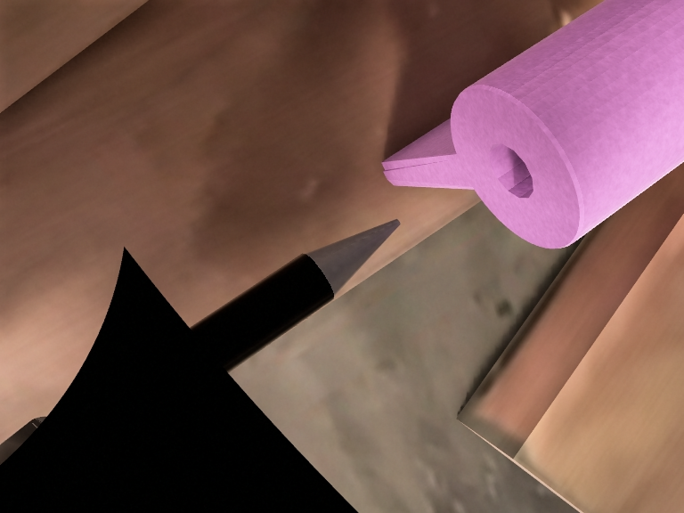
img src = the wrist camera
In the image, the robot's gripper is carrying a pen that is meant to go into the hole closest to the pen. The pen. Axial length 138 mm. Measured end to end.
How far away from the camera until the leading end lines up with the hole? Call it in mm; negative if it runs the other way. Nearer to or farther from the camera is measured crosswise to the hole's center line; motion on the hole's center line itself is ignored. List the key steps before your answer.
Leading end at [398, 221], hole at [510, 171]
Gap along the axis ≈ 17.0 mm
Pushed straight in, it lands at [488, 160]
Its miss has a component of 12.1 px away from the camera
Scale that way ≈ 3.33 px/mm
Offset = 12.1 / 3.33 = 3.6 mm
Answer: -3.6
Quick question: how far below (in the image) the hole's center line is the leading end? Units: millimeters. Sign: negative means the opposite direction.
-3.0
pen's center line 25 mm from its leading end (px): [251, 321]
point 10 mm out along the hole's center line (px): [457, 208]
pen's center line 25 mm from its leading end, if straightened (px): [251, 320]
